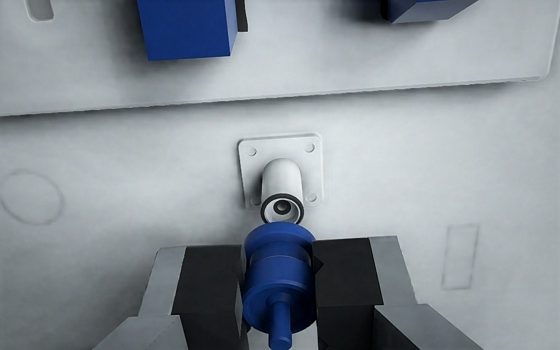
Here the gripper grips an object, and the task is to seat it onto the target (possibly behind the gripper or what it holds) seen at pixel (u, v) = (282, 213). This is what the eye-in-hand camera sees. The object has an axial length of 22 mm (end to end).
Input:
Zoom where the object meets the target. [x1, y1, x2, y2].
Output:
[140, 110, 380, 350]
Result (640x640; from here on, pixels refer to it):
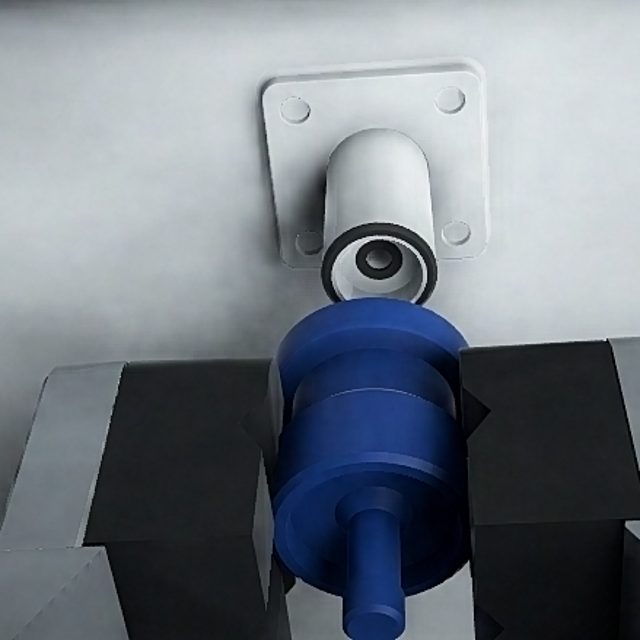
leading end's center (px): [374, 372]
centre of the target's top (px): [379, 276]
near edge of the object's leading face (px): [372, 292]
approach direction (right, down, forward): [-0.01, -0.48, 0.88]
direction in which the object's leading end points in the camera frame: [0.00, -0.55, 0.84]
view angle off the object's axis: 42 deg
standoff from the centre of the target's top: 3 mm
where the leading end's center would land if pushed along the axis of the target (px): [373, 346]

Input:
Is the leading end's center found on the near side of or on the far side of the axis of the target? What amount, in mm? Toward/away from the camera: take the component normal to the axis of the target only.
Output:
far side, 6 mm

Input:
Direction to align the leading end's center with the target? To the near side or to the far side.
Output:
near side

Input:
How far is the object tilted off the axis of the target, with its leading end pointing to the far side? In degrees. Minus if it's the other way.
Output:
-5
